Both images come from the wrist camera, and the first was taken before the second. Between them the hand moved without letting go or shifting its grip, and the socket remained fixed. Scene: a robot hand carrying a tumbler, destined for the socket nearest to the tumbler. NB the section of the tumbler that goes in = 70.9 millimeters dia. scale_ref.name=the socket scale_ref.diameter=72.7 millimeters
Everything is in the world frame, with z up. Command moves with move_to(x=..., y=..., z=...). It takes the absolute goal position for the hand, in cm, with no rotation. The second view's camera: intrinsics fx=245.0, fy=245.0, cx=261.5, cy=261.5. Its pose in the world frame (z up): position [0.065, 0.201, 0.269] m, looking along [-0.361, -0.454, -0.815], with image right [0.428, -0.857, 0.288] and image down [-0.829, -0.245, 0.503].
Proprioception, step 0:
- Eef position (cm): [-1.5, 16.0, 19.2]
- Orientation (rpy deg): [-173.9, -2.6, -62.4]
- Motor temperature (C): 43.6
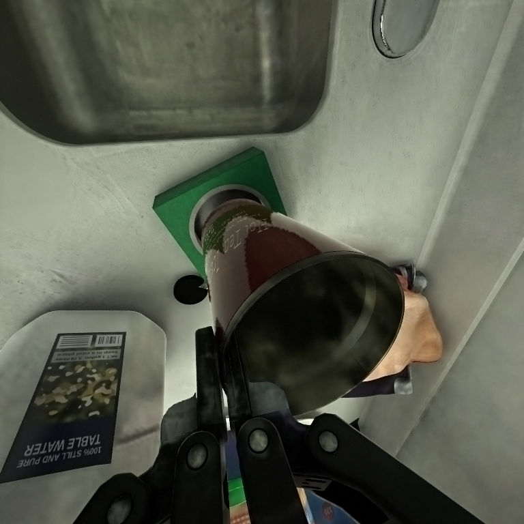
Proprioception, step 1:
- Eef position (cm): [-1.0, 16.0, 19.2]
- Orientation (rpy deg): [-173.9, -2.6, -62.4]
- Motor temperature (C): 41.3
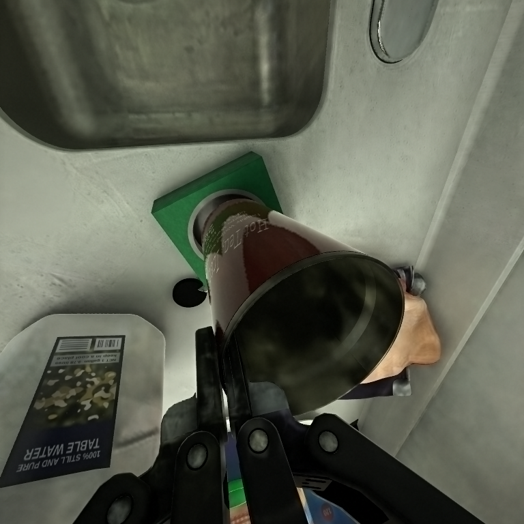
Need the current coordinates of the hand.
[-1.0, 16.0, 19.2]
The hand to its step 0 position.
move_to(x=-1.5, y=16.0, z=19.2)
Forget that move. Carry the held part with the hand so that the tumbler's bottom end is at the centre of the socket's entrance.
move_to(x=-1.3, y=16.3, z=17.7)
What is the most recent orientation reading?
[-173.9, -2.6, -62.4]
